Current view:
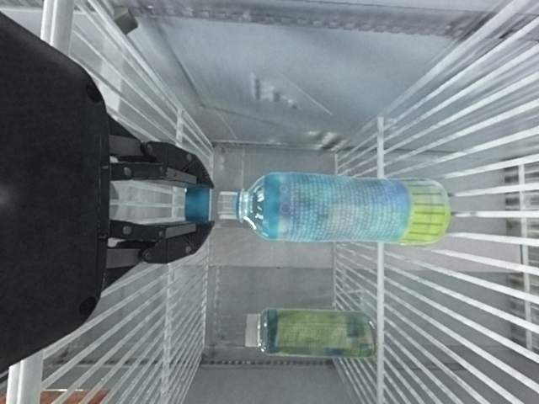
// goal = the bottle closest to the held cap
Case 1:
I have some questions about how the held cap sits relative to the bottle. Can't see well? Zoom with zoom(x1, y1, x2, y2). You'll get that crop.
zoom(140, 150, 240, 250)
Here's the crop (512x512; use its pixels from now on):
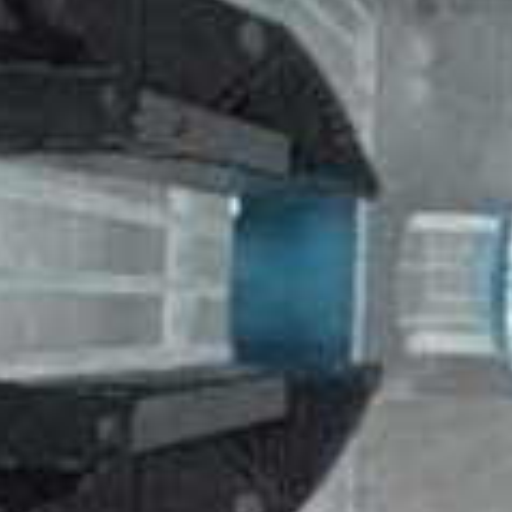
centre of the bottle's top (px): (412,281)
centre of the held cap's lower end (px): (355,280)
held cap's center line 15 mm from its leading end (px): (267,279)
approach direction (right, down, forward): [1.00, 0.04, 0.04]
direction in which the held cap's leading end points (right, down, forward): [0.95, 0.02, 0.32]
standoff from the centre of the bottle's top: 9.7 mm
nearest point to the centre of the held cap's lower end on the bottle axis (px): (360,279)
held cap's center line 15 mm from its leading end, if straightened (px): (272,277)
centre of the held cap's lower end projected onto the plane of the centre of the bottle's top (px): (409,282)
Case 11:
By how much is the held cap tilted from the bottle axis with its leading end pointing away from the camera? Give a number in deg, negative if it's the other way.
17
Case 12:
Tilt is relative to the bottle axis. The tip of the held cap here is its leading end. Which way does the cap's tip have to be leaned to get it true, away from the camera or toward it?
Toward
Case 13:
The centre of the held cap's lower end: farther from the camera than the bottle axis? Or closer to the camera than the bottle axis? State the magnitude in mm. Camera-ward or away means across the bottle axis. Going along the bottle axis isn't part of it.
Unclear from this view: somewhere between 12.0 mm closer and 4.0 mm farther. I'd look again from closer, or from another side.
